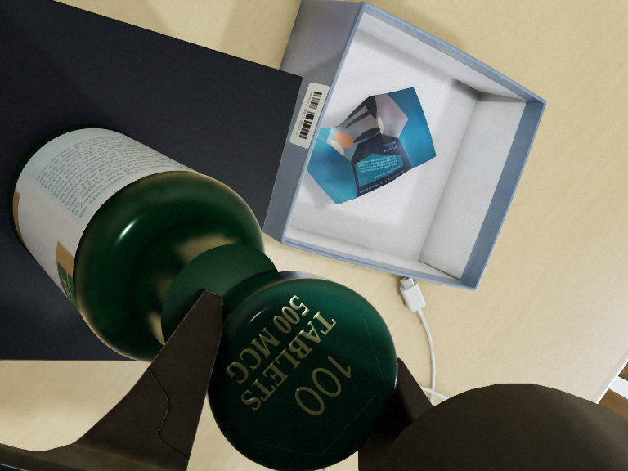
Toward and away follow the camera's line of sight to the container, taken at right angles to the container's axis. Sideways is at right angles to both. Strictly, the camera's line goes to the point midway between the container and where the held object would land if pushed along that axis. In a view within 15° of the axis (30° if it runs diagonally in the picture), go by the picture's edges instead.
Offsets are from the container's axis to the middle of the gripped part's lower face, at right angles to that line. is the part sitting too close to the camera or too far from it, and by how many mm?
too far from the camera, 12.1 mm

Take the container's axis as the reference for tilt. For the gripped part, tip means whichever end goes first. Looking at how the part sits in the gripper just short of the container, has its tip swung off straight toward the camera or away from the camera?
Its tip has swung 23° away from the camera.

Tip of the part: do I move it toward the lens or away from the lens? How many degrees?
Toward the lens, 23°
